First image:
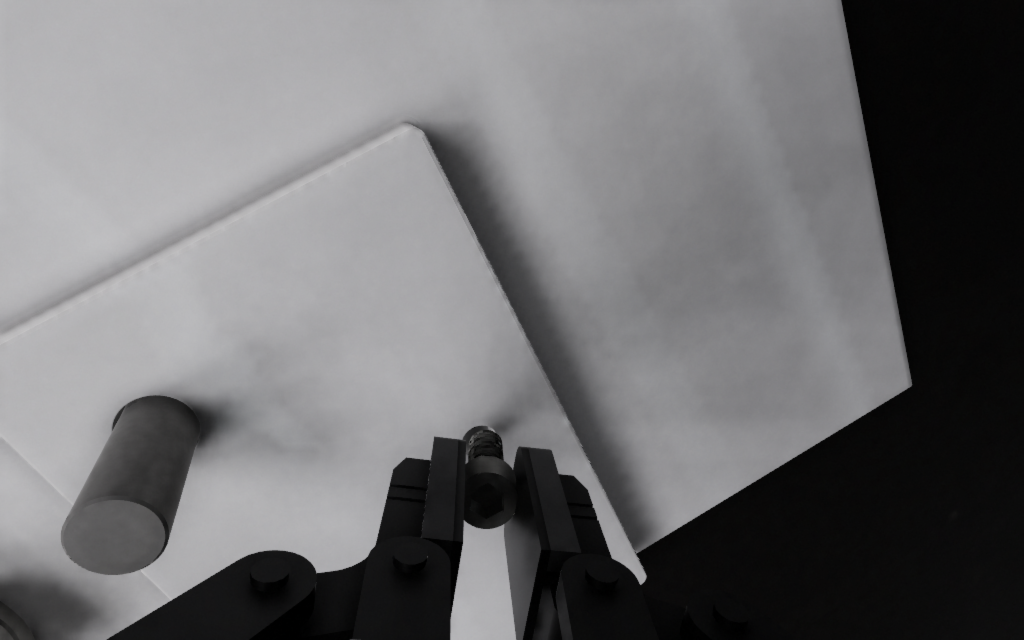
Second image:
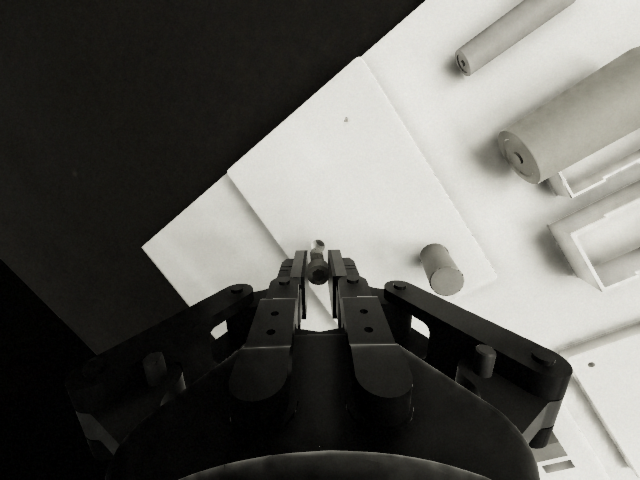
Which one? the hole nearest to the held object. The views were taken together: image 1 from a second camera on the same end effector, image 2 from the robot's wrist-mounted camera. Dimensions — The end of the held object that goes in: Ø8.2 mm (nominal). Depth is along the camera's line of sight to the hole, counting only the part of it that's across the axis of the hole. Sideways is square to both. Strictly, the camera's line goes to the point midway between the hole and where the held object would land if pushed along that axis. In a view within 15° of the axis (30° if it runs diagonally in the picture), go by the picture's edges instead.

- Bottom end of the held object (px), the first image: (485, 444)
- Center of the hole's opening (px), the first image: (479, 442)
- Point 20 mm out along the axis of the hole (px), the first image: (501, 487)
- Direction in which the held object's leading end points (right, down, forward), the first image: [-0.05, -0.22, 0.97]
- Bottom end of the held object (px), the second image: (316, 253)
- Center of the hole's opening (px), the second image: (317, 246)
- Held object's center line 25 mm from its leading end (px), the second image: (318, 272)
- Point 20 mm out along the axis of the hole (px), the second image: (310, 256)
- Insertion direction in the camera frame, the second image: [0.21, -0.29, 0.93]
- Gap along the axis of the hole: 5.8 mm
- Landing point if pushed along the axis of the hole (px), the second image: (318, 250)
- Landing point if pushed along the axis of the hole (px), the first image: (479, 432)

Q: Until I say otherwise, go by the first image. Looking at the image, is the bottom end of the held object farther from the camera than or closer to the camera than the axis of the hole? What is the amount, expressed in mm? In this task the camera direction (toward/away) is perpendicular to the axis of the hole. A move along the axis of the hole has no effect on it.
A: Closer, 2.6 mm

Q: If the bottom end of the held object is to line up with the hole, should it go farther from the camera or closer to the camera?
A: Farther

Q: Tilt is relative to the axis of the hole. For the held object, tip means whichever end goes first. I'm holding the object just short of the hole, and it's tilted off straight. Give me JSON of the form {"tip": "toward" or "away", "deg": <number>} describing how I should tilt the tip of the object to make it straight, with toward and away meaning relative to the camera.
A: {"tip": "toward", "deg": 12.8}

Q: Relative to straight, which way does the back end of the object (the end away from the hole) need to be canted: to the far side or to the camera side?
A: Far side

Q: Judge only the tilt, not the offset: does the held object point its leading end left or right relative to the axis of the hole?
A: Right

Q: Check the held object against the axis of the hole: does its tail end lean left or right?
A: Left

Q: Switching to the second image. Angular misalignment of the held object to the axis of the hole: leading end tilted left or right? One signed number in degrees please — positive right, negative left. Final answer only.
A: -14.7

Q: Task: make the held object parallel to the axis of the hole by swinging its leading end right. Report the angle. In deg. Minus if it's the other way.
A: 14.7
